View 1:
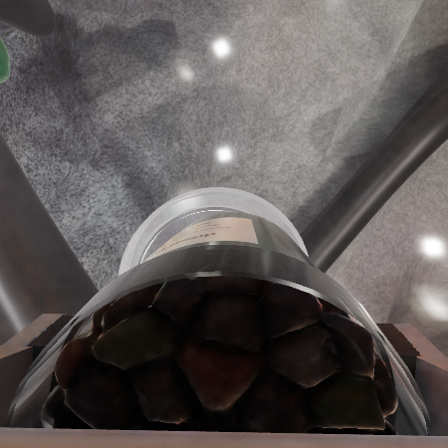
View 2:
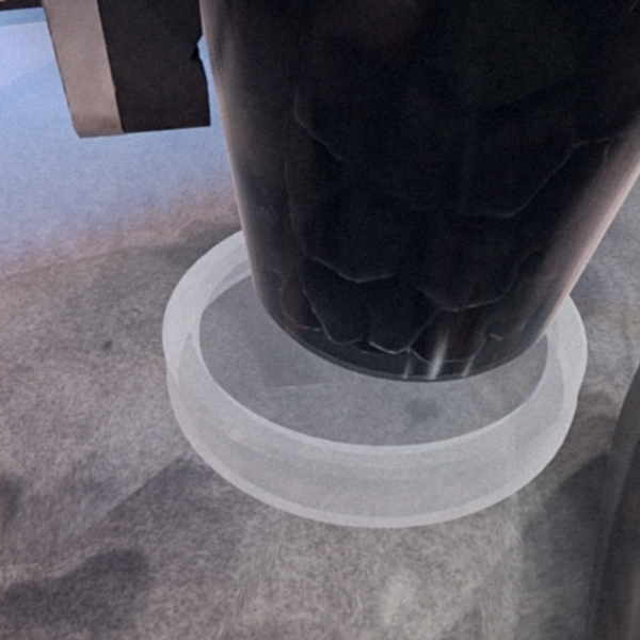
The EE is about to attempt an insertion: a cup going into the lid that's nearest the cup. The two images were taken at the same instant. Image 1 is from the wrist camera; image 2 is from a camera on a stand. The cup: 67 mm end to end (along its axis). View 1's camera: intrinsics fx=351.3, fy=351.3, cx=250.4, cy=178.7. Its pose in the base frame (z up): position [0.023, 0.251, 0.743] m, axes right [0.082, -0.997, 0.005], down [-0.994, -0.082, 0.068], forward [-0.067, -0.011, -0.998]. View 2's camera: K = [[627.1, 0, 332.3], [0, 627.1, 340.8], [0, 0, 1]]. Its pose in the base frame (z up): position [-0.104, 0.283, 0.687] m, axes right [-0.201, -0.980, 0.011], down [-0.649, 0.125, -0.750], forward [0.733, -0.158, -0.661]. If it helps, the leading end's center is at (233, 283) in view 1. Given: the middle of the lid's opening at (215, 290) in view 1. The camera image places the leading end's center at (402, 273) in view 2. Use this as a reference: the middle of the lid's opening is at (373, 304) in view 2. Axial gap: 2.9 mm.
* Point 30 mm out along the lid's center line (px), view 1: (204, 334)
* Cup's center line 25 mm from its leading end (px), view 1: (230, 324)
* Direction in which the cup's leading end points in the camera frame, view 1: [-0.02, -0.14, 0.99]
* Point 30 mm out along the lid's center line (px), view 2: (385, 129)
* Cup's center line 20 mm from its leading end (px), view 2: (419, 167)
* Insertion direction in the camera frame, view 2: [-0.01, 0.75, 0.66]
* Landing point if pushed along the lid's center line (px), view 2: (401, 286)
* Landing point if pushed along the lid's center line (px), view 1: (233, 280)
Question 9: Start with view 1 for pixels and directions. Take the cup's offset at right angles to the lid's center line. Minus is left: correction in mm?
-5.6 mm
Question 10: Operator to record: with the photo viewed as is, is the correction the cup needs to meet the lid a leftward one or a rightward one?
Leftward
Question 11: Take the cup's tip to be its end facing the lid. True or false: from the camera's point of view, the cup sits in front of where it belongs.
True
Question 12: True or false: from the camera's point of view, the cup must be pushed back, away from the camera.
True
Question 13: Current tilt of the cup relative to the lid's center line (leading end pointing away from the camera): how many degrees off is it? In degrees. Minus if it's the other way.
-4
